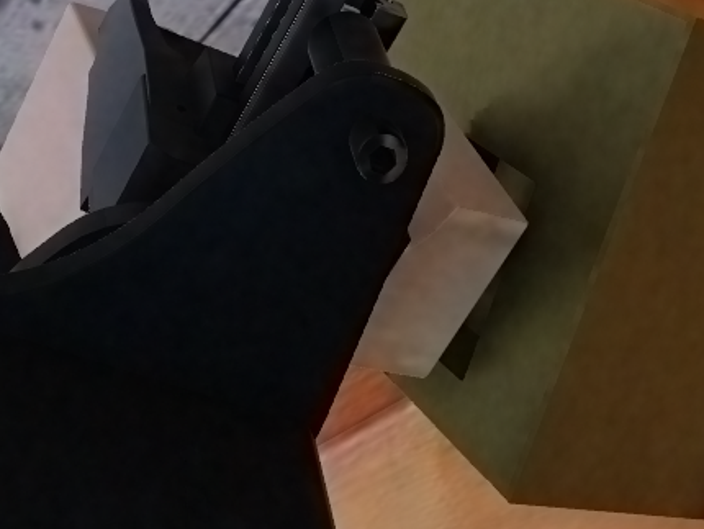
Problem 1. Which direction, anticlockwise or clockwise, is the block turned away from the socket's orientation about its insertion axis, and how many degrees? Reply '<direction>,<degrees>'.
clockwise,15.7
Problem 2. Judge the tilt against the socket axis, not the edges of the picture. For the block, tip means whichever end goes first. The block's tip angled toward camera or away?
away
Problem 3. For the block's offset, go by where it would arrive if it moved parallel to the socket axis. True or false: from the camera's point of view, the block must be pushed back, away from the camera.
True
